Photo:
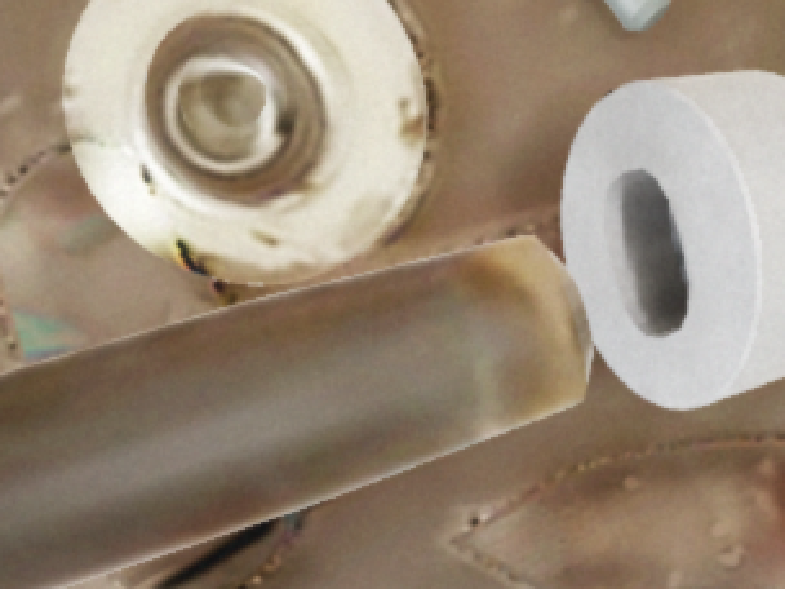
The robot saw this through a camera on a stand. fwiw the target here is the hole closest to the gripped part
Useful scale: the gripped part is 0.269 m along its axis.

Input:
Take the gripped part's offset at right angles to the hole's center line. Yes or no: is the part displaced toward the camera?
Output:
Yes
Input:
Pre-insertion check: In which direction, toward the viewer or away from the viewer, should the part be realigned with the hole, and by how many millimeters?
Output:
Away from the viewer, 4 mm
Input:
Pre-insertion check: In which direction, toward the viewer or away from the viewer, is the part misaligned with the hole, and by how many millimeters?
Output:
Toward the viewer, 4 mm
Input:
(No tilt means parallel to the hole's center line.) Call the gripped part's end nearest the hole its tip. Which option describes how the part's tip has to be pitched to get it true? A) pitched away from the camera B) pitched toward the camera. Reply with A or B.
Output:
A
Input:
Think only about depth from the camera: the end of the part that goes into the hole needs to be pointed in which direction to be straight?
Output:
Away from the camera
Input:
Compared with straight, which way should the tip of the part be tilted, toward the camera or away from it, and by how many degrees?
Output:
Away from the camera, 4.2°
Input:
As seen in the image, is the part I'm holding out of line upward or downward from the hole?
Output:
downward
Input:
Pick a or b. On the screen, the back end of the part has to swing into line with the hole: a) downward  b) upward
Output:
b
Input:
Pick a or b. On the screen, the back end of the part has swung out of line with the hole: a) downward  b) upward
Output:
a
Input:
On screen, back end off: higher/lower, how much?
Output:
Lower, 1.8°
